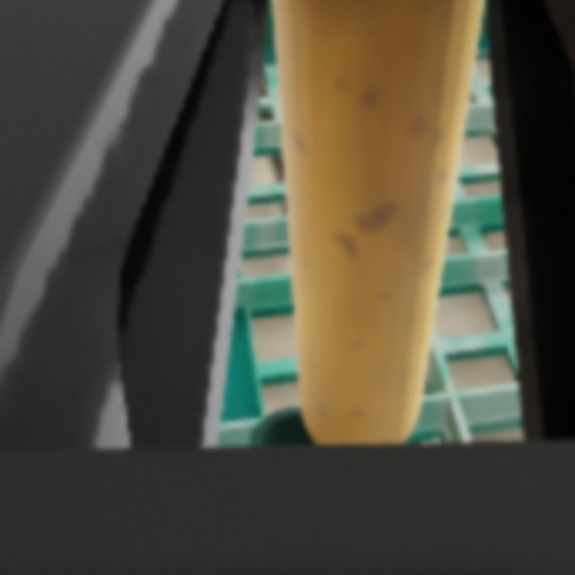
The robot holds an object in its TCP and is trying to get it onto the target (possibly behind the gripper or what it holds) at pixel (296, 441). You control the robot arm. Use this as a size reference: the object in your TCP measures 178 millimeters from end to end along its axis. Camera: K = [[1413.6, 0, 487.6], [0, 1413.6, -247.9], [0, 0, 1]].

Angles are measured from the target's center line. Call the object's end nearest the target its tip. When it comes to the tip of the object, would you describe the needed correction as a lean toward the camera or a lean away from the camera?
Toward
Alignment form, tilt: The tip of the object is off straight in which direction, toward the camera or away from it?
The tip is off straight by 33.4° away from the camera.
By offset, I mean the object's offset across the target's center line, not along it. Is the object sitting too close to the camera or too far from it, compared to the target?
Too close
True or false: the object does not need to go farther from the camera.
False
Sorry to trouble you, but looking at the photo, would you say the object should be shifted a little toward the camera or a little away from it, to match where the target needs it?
away
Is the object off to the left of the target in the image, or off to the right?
It's off to the right.
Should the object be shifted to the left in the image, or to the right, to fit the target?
It should be shifted to the left.
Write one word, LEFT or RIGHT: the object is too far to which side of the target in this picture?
RIGHT
